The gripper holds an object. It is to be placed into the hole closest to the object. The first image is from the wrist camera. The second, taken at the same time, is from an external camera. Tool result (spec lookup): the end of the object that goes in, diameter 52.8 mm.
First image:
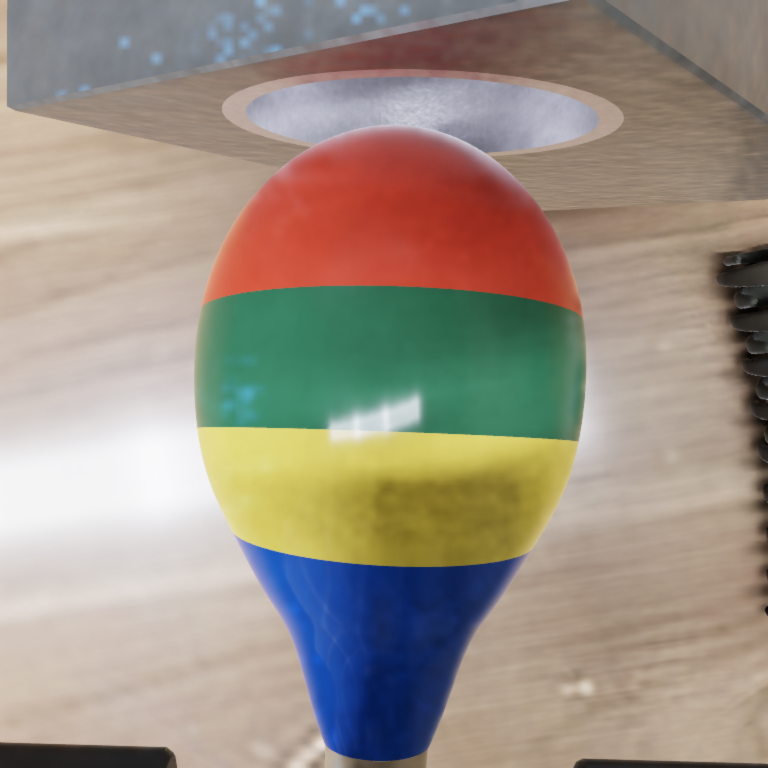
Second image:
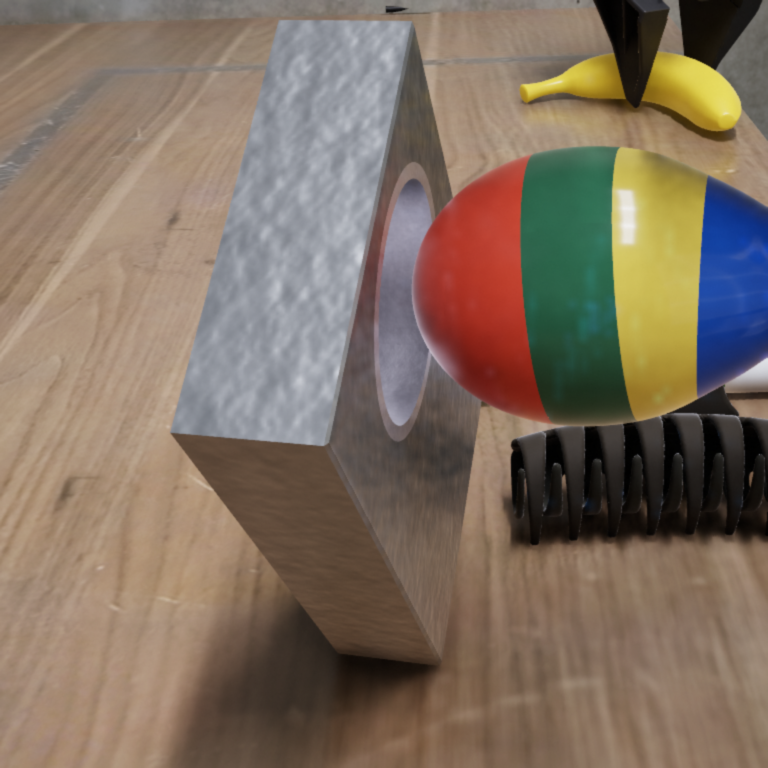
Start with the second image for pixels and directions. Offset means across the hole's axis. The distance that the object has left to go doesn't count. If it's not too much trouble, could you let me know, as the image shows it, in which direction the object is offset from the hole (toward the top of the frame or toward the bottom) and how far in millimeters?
Toward the top of the frame, 2.5 mm

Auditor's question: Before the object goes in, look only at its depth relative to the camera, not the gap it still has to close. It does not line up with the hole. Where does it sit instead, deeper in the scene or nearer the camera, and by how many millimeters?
Nearer the camera, 4.7 mm

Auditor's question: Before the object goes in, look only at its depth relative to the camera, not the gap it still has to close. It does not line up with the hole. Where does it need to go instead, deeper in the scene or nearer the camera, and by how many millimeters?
Deeper in the scene, 4.7 mm

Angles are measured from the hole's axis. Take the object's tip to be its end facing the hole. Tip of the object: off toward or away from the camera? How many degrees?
Away, 2°

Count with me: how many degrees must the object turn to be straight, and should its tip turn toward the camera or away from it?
2 degrees, toward the camera.

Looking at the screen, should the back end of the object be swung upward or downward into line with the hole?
downward

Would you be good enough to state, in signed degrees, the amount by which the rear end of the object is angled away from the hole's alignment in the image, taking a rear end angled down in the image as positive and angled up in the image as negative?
-4°

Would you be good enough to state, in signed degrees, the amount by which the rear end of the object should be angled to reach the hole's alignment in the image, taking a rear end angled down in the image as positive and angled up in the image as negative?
+4°
